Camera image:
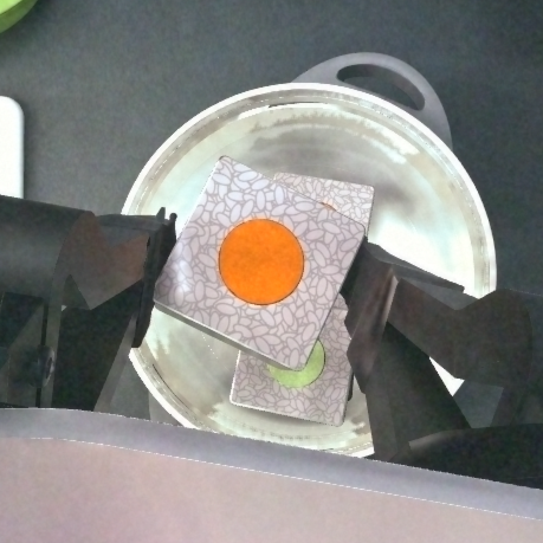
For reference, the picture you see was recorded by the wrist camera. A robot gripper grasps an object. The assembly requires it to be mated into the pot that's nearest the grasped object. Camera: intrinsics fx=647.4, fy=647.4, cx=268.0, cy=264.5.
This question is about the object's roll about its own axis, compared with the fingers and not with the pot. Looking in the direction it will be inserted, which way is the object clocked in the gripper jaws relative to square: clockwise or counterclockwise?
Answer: Clockwise

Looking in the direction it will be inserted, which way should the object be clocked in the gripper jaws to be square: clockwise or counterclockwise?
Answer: Counterclockwise

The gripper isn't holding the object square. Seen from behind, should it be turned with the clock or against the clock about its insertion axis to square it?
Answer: It should be turned against the clock.

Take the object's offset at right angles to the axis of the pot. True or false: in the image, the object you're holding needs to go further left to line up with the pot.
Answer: False

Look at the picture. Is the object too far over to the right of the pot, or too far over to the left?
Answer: left

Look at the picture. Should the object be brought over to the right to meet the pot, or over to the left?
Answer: right

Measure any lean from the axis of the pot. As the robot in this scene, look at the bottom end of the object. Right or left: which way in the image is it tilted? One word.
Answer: left

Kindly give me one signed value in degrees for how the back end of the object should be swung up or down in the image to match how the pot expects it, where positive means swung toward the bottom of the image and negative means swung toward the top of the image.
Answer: +2°

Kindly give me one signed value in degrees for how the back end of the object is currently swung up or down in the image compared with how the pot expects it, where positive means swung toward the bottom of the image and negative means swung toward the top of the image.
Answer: -2°

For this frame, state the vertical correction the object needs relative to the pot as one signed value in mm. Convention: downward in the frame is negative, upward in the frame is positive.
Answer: +4.4 mm
